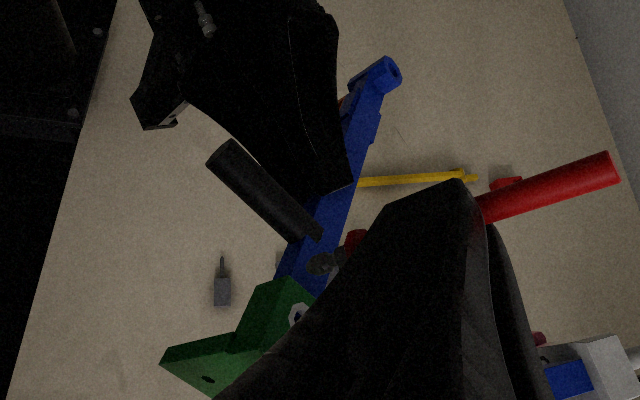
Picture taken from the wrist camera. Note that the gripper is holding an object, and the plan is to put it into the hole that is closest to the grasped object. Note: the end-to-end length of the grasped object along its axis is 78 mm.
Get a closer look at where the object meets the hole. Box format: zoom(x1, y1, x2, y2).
zoom(190, 170, 370, 350)
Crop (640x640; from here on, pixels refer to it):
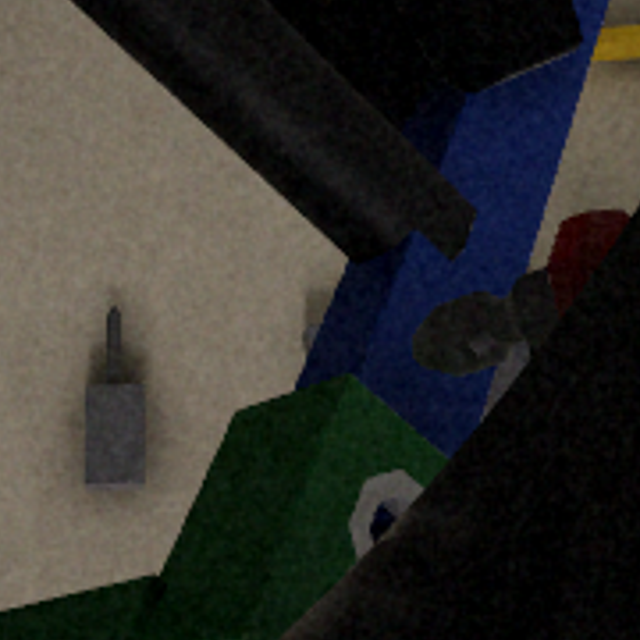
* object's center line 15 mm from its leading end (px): x=560, y=303
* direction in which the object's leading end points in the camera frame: [-0.72, 0.33, 0.61]
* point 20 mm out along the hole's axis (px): x=571, y=497
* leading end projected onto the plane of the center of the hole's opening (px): x=317, y=383
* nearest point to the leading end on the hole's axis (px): x=508, y=512
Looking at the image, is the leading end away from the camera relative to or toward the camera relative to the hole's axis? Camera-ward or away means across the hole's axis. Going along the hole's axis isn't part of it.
toward
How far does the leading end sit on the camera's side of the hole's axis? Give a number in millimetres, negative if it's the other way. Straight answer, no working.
5.1
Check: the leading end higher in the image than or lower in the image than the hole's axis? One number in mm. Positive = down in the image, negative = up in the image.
-14.5
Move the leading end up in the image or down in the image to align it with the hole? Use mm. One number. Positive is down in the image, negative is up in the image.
14.5
